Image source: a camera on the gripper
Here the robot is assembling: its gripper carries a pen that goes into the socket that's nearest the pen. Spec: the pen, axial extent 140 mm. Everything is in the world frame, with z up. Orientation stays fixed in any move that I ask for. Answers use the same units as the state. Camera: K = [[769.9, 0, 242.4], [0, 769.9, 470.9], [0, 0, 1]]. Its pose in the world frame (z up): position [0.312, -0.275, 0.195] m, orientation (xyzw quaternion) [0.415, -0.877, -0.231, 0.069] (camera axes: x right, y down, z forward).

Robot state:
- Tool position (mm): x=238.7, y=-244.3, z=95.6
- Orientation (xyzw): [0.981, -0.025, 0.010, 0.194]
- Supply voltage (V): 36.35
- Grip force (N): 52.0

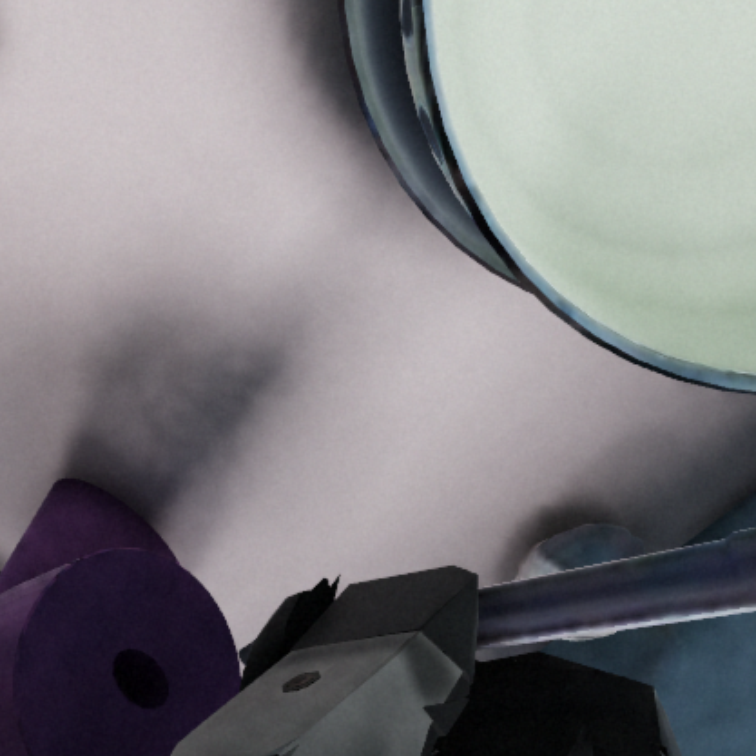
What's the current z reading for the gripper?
95.6

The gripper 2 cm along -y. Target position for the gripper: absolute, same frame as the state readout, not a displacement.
x=238.7, y=-264.3, z=95.6
